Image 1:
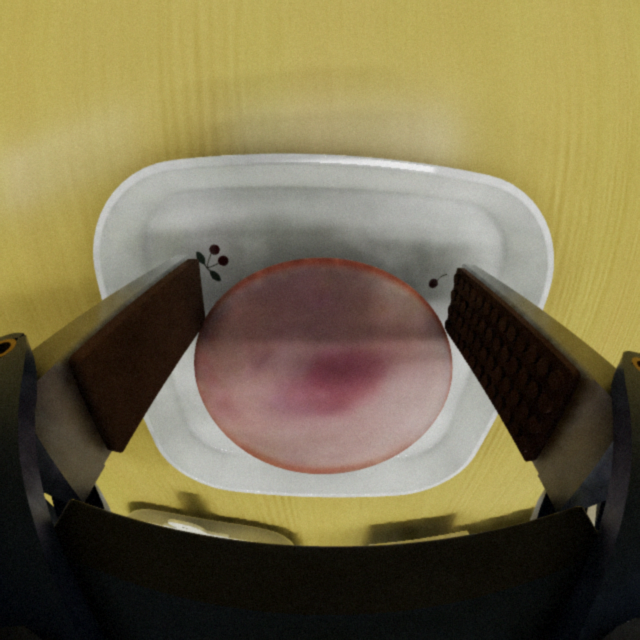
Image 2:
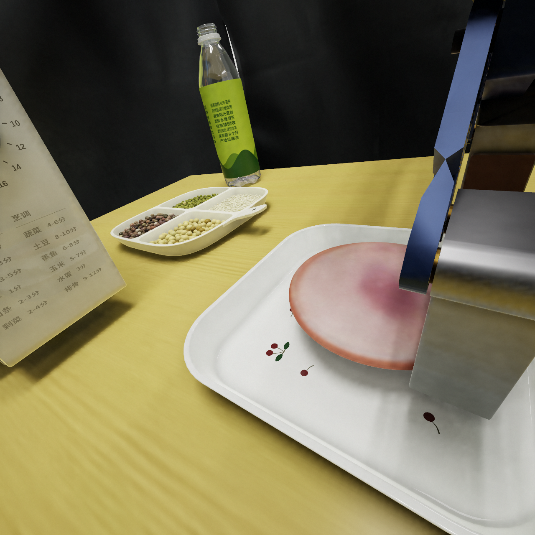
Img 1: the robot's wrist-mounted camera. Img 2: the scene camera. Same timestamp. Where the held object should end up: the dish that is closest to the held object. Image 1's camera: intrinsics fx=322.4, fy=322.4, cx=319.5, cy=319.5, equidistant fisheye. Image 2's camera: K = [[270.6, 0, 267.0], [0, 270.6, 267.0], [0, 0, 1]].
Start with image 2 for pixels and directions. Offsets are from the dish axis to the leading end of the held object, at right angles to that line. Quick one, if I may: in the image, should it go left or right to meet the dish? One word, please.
left
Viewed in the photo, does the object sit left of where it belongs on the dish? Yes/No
No
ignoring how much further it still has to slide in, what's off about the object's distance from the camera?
it's too close
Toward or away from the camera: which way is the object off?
Toward the camera
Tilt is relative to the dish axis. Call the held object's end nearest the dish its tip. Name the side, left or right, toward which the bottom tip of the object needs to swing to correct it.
right
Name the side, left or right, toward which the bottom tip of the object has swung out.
left
